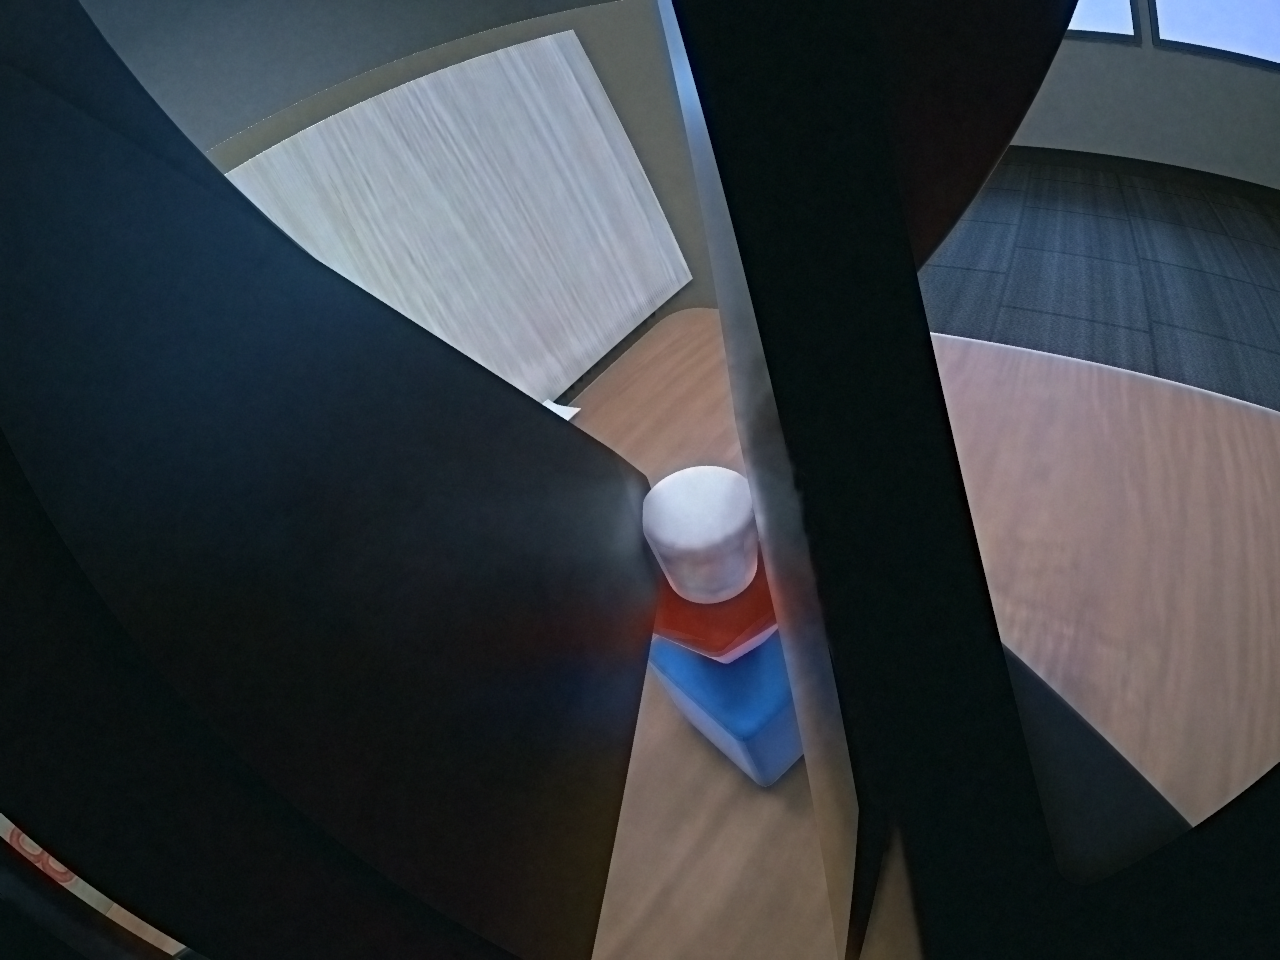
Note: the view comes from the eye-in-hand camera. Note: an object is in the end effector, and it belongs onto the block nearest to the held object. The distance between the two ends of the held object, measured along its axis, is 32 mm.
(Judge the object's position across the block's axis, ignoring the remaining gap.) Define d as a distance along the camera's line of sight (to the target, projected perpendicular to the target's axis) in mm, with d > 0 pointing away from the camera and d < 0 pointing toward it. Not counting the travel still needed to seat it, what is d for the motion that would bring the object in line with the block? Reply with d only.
-2
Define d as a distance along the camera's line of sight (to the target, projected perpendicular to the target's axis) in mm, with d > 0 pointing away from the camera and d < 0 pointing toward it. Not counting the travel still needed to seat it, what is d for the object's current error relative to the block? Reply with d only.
2
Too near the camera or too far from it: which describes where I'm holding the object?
Too far from it.
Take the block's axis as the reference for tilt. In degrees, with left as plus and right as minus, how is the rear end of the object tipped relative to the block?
-4°
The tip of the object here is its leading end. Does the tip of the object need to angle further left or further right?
Further right
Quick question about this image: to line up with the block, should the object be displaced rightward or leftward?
It should be displaced rightward.
